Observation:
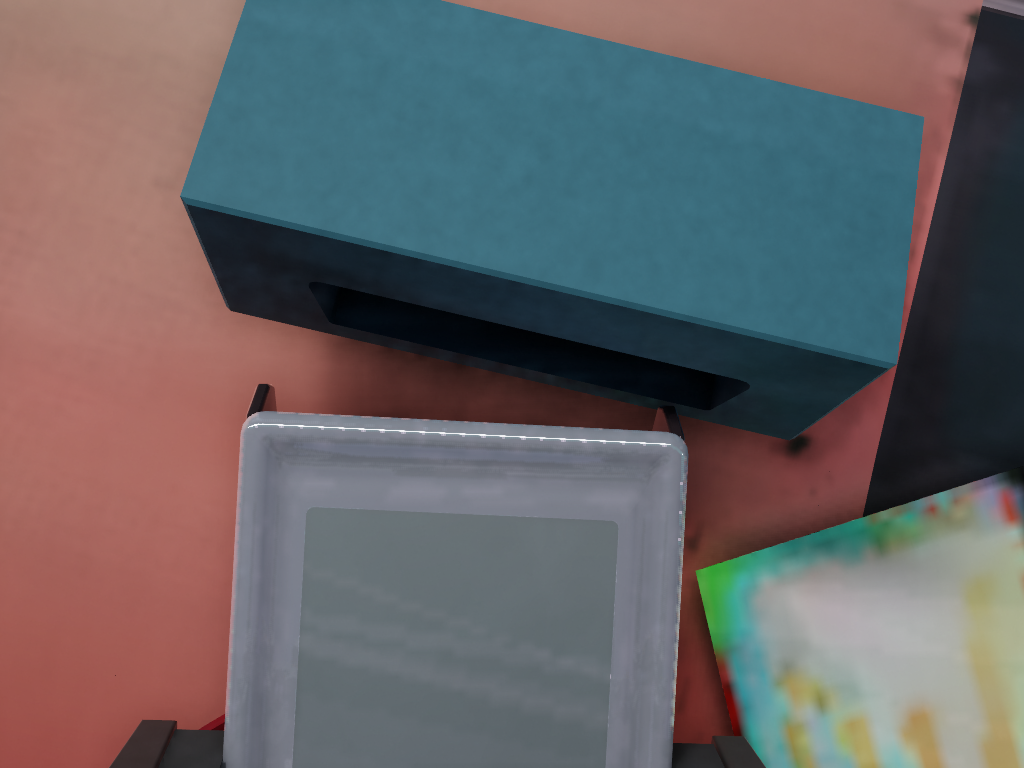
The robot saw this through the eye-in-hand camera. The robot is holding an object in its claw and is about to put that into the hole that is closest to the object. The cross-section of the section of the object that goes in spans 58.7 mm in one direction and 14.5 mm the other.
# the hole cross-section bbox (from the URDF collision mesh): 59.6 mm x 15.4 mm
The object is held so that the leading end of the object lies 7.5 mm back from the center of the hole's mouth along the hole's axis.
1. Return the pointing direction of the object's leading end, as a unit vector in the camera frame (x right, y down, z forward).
[0.05, -1.00, 0.00]
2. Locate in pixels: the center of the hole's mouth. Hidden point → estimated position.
(525, 350)
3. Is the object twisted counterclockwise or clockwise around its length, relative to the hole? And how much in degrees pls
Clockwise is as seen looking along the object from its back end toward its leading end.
clockwise, 1.1°
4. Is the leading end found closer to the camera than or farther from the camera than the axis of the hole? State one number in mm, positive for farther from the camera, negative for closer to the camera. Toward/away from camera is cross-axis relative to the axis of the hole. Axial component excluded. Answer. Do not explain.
1.7
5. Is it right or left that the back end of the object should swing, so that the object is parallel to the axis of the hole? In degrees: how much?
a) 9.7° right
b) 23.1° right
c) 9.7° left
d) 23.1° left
c
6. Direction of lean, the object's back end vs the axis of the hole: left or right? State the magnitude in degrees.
right, 9.7°
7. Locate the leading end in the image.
(469, 394)
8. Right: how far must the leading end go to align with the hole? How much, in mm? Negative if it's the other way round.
6.2
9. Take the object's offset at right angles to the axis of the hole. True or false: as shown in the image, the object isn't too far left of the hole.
False
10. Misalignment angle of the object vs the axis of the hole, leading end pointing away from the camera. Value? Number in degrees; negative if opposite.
-17.3
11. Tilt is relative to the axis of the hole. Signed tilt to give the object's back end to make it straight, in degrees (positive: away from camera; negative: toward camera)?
-17.3°
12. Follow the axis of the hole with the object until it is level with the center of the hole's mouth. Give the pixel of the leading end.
(481, 344)
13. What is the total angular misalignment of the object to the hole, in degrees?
19.8°
